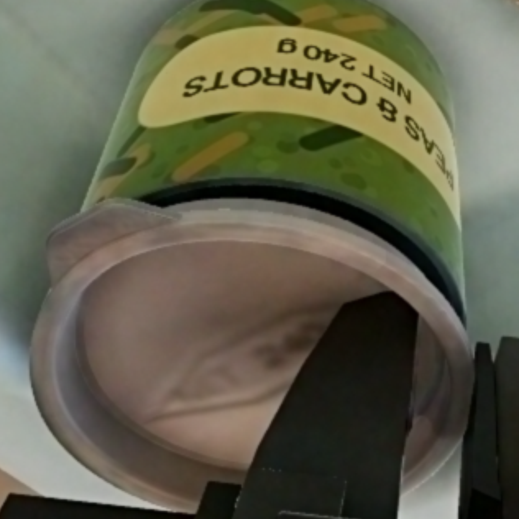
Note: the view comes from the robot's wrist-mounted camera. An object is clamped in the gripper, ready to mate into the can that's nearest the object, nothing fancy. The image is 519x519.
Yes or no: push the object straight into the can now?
Yes. It's lined up and straight, so slide it straight in.
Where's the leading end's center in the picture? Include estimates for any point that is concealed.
[264, 345]
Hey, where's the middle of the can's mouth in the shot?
[263, 333]
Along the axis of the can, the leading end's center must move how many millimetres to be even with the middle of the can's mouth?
2.5 mm
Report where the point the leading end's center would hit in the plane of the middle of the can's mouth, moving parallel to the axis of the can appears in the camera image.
[265, 332]
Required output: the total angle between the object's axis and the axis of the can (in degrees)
2.0°
